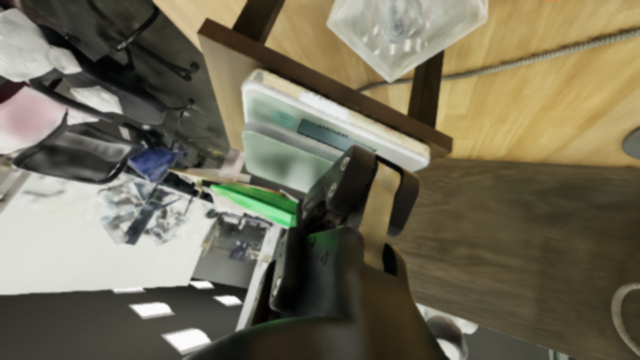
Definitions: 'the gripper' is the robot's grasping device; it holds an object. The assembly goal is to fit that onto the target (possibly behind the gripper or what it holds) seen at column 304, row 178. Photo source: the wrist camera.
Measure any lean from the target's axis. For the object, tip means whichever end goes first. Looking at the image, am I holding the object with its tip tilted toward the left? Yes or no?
No
